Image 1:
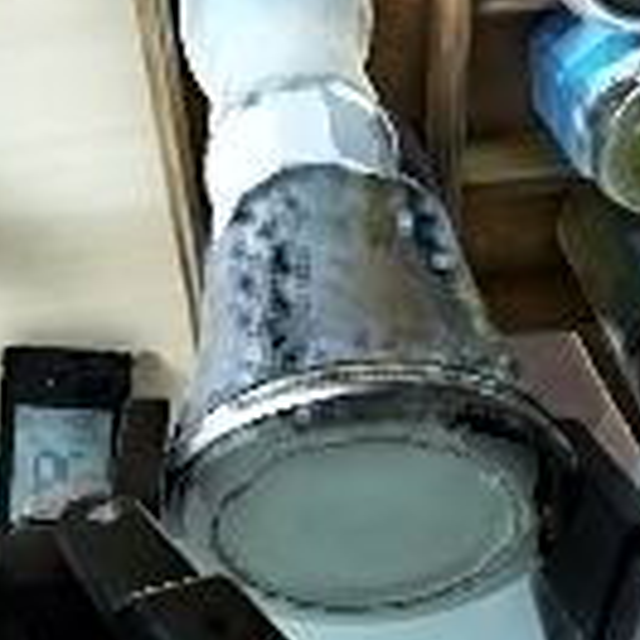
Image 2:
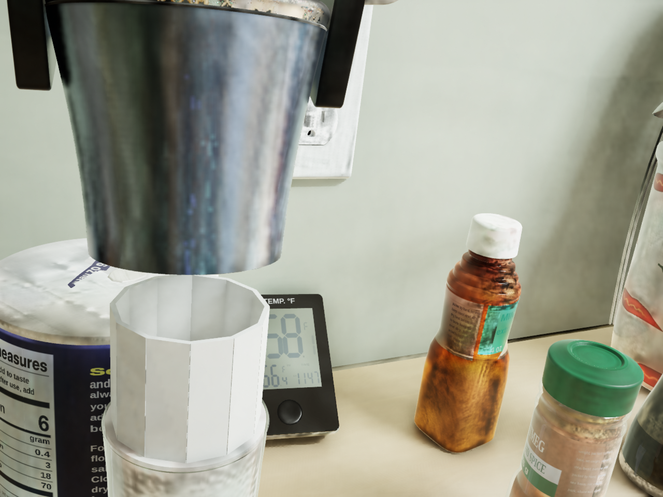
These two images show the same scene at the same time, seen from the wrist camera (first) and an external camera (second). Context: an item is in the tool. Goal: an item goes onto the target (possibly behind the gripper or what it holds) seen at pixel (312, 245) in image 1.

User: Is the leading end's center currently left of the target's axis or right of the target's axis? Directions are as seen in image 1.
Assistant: Right

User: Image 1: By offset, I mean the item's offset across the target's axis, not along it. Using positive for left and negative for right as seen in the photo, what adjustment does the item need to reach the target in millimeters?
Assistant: +3.1 mm

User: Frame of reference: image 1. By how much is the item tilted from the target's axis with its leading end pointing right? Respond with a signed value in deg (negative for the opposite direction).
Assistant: +2.2

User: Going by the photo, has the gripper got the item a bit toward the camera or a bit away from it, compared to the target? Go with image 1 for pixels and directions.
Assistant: A bit toward the camera, 3.7 mm.

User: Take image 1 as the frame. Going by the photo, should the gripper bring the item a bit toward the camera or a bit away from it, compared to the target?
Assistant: A bit away from the camera, 3.7 mm.

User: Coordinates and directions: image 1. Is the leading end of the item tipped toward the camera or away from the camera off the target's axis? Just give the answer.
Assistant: Toward
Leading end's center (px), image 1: [332, 271]
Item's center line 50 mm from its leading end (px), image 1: [355, 473]
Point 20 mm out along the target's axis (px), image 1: [320, 297]
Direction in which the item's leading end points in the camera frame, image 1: [0.04, -0.76, 0.65]
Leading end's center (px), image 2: [187, 250]
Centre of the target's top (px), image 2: [191, 305]
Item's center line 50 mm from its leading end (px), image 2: [190, 44]
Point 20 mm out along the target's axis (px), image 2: [194, 235]
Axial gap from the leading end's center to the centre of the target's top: 17.5 mm
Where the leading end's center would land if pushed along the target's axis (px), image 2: [185, 312]
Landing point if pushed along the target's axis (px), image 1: [324, 227]
